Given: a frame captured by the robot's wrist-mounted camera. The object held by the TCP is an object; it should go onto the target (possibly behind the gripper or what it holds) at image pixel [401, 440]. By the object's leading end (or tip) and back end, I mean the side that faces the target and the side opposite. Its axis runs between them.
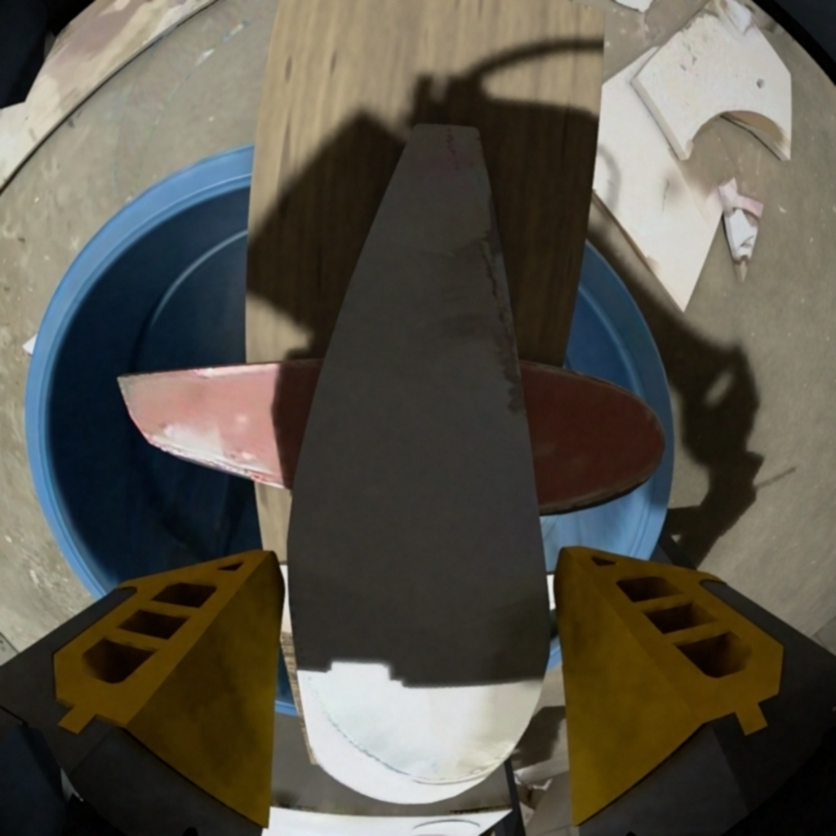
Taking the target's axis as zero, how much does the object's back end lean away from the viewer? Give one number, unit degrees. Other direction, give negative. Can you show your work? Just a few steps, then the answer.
If it were straight, the object would be seen about 42° from end-on
It's seen about 24° from end-on
Its back end leans 42 - 24 = 18° toward the viewer, so its leading end points away from the viewer
So: -18
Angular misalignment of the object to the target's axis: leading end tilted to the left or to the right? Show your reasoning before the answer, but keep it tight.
Leading end at (425, 553)
10 mm back along its center line: (425, 573)
If it were straight, that would be at (428, 584)
The difference has a component of 2.2 px to the left
At about 4.83 px/mm, that's 2.2 / 4.83 = 0.5 mm
Its back end leans asin(0.5 / 10) = 3° that way, so its leading end points to the right
So: Right
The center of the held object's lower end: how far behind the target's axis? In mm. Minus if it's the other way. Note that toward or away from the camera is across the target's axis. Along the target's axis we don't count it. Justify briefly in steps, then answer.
Leading end at (425, 553), target at (401, 440)
Gap along the axis ≈ 46.3 mm
Pushed straight on, it lands at (415, 456)
Its miss has a component of 16.4 px away from the viewer
Scale that way ≈ 2.79 px/mm
Offset = 16.4 / 2.79 = 5.9 mm
So: 5.9
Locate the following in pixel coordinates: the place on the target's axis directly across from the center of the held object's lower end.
(405, 535)
